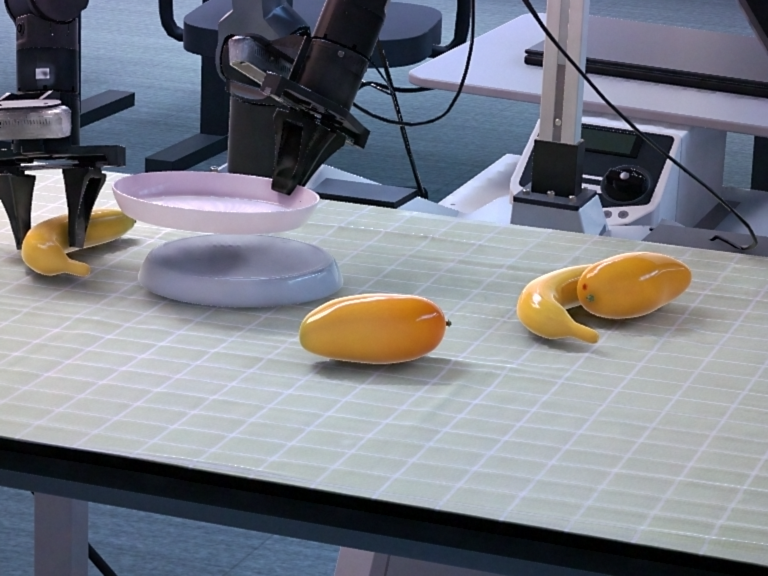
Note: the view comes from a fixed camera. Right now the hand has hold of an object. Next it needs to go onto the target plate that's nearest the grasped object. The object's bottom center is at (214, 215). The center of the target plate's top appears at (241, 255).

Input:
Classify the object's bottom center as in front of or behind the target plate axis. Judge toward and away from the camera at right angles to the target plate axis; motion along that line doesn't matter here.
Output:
in front
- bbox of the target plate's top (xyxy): [149, 232, 332, 279]
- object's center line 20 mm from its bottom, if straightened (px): (214, 193)
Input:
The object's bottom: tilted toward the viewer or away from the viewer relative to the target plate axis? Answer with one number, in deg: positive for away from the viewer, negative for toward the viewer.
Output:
-3
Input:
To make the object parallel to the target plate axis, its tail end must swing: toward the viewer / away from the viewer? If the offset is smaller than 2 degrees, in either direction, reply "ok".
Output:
toward
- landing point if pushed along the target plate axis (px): (213, 259)
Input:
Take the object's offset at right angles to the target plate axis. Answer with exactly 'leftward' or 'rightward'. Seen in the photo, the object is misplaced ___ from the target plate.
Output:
leftward
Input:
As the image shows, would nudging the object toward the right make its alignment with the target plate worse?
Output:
No
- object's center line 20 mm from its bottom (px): (215, 193)
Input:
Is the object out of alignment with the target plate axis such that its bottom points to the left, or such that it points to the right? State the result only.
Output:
left
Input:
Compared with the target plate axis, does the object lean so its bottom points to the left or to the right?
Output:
left
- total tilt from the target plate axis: 4 degrees
